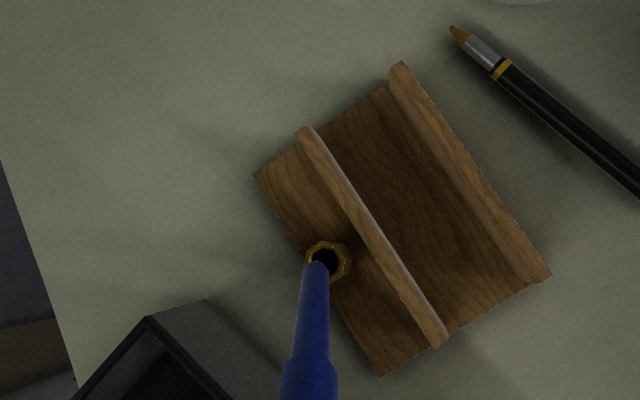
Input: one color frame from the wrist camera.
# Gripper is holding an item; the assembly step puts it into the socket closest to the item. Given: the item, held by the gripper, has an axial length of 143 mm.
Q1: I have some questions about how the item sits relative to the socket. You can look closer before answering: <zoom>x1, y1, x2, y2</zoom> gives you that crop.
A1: <zoom>260, 220, 360, 320</zoom>
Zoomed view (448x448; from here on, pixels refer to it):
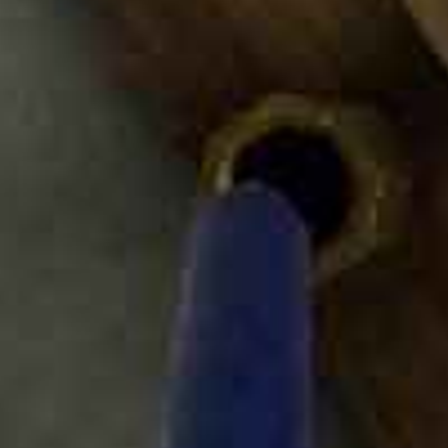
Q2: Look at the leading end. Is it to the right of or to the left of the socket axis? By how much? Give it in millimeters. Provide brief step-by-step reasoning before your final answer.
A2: Leading end at (251, 192), socket at (288, 191)
Gap along the axis ≈ 0.7 mm
Pushed straight in, it lands at (252, 191)
Its miss has a component of 35.9 px left
Scale that way ≈ 10.6 px/mm
Offset = 35.9 / 10.6 = 3.4 mm
Answer: 3.4 mm left
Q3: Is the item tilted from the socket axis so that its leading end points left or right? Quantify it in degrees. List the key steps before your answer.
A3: Leading end at (251, 192)
50 mm back along its center line: (239, 388)
If it were straight, that would be at (142, 219)
The difference has a component of 92.0 px right
At about 13.32 px/mm, that's 92.0 / 13.32 = 6.9 mm
Its tail end leans asin(6.9 / 50) = 8° that way, so its leading end points left
Answer: 8° left
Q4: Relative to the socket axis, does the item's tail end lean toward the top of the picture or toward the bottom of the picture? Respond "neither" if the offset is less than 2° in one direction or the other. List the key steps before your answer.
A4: Leading end at (251, 192)
50 mm back along its center line: (239, 388)
If it were straight, that would be at (142, 219)
The difference has a component of 170.4 px toward the bottom of the picture
At about 13.66 px/mm, that's 170.4 / 13.66 = 12.5 mm
Its tail end leans asin(12.5 / 50) = 14° that way, so its leading end points toward the top of the picture
Answer: Down
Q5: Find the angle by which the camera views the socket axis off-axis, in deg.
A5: 9
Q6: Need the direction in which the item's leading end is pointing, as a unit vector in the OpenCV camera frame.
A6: [0.01, -0.18, 0.98]
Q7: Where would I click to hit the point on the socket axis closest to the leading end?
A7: (287, 191)
